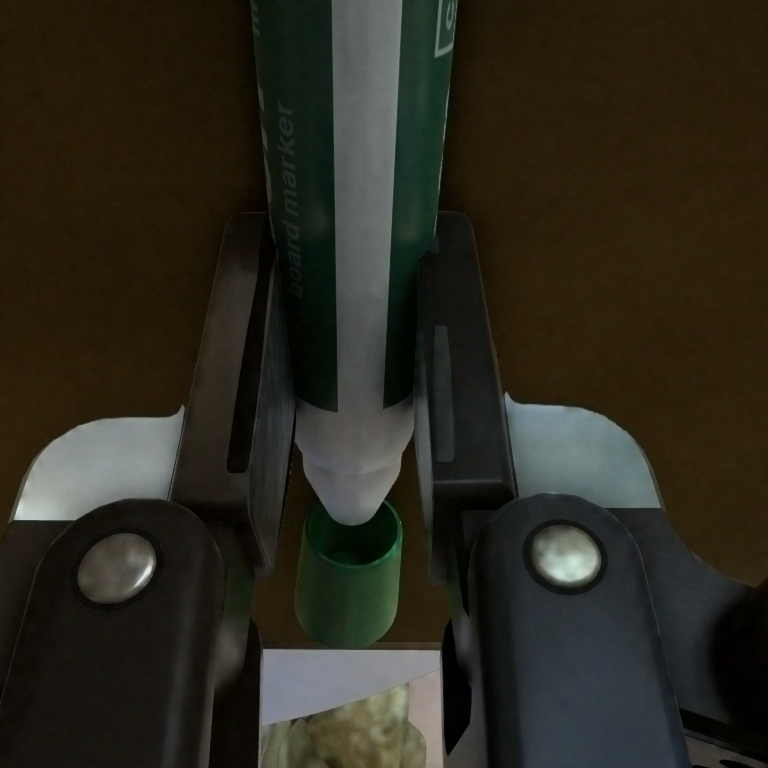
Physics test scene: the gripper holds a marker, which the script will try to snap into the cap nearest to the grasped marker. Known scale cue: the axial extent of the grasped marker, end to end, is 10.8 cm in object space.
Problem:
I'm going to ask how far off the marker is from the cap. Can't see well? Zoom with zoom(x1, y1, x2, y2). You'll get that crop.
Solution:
zoom(230, 260, 600, 630)
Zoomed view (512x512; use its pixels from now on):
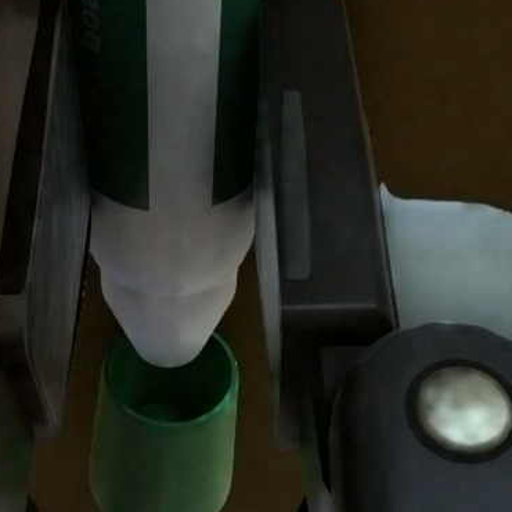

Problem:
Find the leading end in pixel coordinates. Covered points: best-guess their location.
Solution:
[168, 338]

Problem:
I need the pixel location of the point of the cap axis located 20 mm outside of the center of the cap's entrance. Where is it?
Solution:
[183, 251]

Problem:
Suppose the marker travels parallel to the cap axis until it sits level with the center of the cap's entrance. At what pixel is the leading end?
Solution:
[166, 367]

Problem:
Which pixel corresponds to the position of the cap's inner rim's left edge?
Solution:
[108, 363]

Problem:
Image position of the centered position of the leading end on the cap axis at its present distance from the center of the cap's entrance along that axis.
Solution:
[173, 339]

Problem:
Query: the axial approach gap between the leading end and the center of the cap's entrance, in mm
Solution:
5.4 mm

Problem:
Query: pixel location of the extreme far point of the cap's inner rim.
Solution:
[175, 320]

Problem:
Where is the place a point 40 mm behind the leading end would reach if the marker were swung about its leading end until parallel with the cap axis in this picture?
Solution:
[197, 41]

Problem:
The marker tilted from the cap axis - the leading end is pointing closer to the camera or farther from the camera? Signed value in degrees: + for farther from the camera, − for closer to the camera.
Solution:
0

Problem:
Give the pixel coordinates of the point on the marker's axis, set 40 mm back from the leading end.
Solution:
[170, 40]

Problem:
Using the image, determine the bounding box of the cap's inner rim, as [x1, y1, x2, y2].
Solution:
[108, 320, 232, 422]

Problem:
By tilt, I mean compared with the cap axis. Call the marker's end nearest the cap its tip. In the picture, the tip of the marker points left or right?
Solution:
right

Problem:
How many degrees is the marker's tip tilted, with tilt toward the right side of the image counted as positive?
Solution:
3°

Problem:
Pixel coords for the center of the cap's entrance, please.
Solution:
[170, 368]

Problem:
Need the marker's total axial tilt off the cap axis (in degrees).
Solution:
3 degrees
